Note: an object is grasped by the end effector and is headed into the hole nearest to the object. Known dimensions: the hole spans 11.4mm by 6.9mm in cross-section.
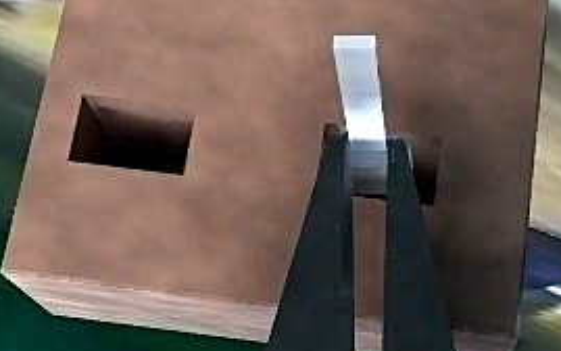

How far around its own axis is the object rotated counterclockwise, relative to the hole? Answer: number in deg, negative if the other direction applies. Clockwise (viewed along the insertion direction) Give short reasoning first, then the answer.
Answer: Across its leading end, its midline runs from (333, 180) to (411, 180)
Matched to the hole, that would run from (334, 175) to (411, 184)
So it's rolled about 7° counterclockwise
Answer: +7
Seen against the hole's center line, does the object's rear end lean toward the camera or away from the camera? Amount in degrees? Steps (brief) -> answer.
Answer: Leading end at (372, 180)
20 mm back along its center line: (360, 94)
If it were straight, that would be at (365, 107)
The difference has a component of 13.6 px away from the camera
At about 12.37 px/mm, that's 13.6 / 12.37 = 1.1 mm
Its rear end leans asin(1.1 / 20) = 3° that way, so its leading end points toward the camera
Answer: 3 degrees away
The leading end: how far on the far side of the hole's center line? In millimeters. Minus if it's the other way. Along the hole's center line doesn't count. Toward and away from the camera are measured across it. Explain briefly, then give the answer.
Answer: Leading end at (372, 180), hole at (378, 163)
Gap along the axis ≈ 7.4 mm
Pushed straight in, it lands at (374, 202)
Its miss has a component of 37.8 px toward the camera
Scale that way ≈ 10.24 px/mm
Offset = 37.8 / 10.24 = 3.7 mm
Answer: -3.7
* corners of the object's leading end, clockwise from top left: (334, 166), (412, 166), (411, 193), (333, 193)
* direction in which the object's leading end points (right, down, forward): [0.04, 0.44, 0.89]
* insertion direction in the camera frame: [0.02, 0.40, 0.92]
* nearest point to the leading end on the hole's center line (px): (376, 140)
